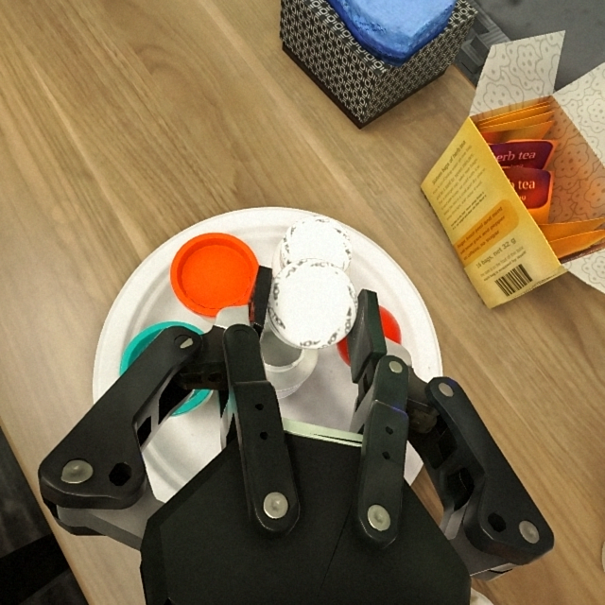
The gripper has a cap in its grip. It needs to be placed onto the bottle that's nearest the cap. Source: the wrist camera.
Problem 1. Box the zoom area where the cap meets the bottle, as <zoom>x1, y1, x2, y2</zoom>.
<zoom>210, 230, 370, 390</zoom>
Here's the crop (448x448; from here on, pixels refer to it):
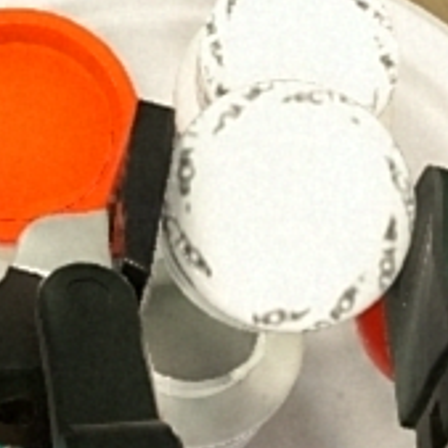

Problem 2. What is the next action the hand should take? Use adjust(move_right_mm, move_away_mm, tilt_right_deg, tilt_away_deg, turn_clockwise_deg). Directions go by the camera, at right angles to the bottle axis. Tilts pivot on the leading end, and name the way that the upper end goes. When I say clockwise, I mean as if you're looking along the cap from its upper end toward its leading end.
adjust(-7.1, -13.3, -7, 8, 0)
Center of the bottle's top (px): (194, 303)
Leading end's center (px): (269, 218)
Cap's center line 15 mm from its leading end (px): (289, 206)
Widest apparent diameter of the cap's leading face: 230 px
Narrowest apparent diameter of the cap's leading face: 221 px
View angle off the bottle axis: 13°
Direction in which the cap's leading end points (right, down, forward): [-0.19, 0.13, 0.97]

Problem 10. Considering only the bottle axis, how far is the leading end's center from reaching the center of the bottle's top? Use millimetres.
Unclear when looking along the axis: probably 14 to 36 mm. A side view would settle it.
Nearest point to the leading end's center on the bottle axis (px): (202, 276)
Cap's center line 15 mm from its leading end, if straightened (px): (281, 189)
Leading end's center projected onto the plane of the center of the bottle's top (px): (256, 248)
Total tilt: 11°
